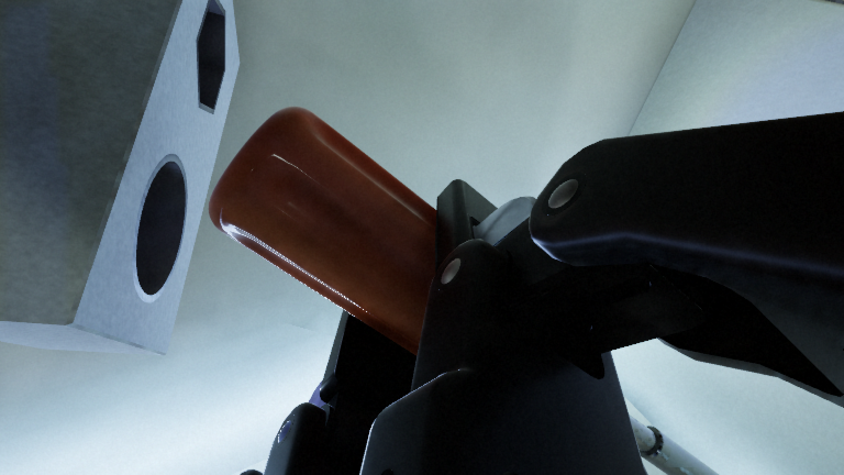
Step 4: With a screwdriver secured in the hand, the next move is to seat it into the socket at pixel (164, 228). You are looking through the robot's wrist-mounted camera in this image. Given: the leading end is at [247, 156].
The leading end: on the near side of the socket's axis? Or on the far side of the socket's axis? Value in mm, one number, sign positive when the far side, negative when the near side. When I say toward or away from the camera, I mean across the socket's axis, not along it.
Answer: -20.4
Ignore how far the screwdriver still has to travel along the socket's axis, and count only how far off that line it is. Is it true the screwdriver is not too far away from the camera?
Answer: Yes
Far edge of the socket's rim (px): [183, 225]
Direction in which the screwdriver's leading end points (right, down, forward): [-0.77, -0.58, -0.28]
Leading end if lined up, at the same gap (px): [247, 239]
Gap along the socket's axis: 18.6 mm
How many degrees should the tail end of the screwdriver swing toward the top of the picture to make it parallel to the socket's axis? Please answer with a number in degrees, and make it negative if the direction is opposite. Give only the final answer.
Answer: 27
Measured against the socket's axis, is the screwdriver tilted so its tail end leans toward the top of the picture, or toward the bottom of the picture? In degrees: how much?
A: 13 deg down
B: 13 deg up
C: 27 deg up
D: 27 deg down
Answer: D
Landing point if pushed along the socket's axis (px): [142, 136]
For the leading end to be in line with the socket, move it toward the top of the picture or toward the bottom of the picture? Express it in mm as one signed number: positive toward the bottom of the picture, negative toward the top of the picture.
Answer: 18.4
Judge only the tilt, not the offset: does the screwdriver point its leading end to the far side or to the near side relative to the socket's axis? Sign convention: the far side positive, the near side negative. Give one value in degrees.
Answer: -2
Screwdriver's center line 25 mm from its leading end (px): [347, 227]
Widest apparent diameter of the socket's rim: 136 px
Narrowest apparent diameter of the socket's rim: 44 px
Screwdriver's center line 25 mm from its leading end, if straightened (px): [368, 178]
